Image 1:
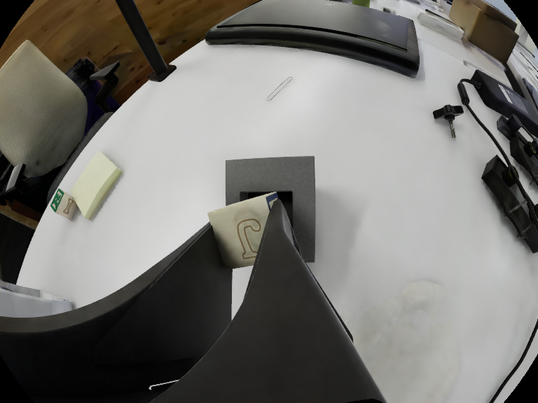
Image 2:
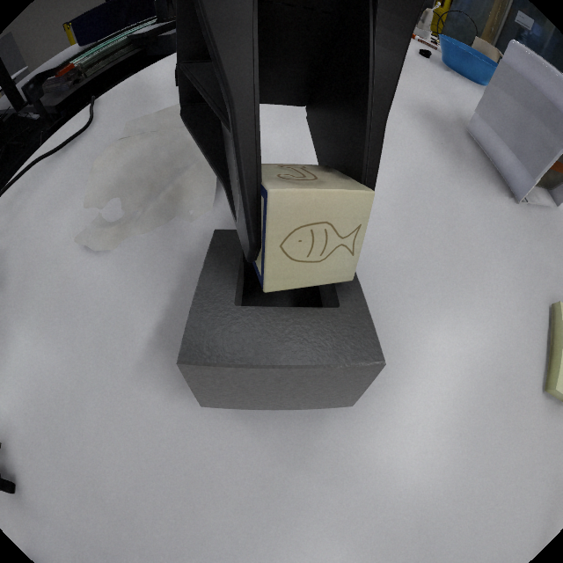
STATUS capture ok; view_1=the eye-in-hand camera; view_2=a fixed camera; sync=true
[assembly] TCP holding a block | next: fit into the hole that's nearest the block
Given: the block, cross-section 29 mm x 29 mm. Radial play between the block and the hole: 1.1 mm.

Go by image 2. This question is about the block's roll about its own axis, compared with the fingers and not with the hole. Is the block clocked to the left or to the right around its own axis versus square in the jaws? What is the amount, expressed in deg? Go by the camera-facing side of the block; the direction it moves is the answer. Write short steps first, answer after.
Across its leading end, its midline runs from [252, 265] to [333, 256]
Square in the fingers, that would run from [252, 264] to [334, 257]
So it's rolled about 2° to the right
=> right, 2°
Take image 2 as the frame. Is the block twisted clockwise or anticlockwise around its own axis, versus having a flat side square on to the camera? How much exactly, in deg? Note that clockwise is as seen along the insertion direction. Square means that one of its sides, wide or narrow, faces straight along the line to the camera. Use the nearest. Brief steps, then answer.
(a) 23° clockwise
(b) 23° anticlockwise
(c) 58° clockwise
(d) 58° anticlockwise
Across its leading end, its midline runs from [252, 265] to [333, 256]
Square to the camera, that would run from [252, 255] to [338, 266]
So it's rolled about 23° anticlockwise
=> b
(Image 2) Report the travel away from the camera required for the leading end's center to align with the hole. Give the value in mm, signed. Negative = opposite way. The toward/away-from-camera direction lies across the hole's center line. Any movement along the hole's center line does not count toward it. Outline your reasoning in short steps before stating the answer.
Image 2: leading end at [295, 260], hole at [285, 271]
Image 1: leading end at [259, 222], hole at [265, 217]
Let g be the gap along the axis, d the offset away from image 2's camera, and s the offset to the right in image 2
s ≈ 2.7 mm
In image 2 it looks 4.0 mm out along the axis: 0.76 g + 0.65 d - 0.01 s = 4.0
In image 1 it looks 1.0 mm across the axis (down is positive): 0.85 d - 0.52 s = 1.0
Solving: g = 2.9 mm, d = 2.8 mm
=> -2.8
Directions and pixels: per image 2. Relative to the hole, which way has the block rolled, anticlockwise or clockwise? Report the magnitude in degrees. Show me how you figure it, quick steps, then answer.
Across its leading end, its midline runs from [252, 265] to [333, 256]
Matched to the hole, that would run from [251, 258] to [337, 262]
So it's rolled about 15° anticlockwise
=> anticlockwise, 15°
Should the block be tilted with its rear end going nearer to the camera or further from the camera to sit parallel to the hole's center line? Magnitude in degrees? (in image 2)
nearer, 5°
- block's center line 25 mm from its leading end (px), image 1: [246, 233]
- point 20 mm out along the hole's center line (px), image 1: [257, 221]
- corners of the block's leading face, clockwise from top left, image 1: [229, 204], [276, 191], [290, 240], [244, 250]
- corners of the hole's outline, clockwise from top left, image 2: [242, 243], [324, 246], [340, 307], [233, 305]
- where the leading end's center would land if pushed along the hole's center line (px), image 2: [294, 267]
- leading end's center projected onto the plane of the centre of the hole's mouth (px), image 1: [260, 221]
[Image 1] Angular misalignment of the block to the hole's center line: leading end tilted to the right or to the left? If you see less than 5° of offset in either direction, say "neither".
neither
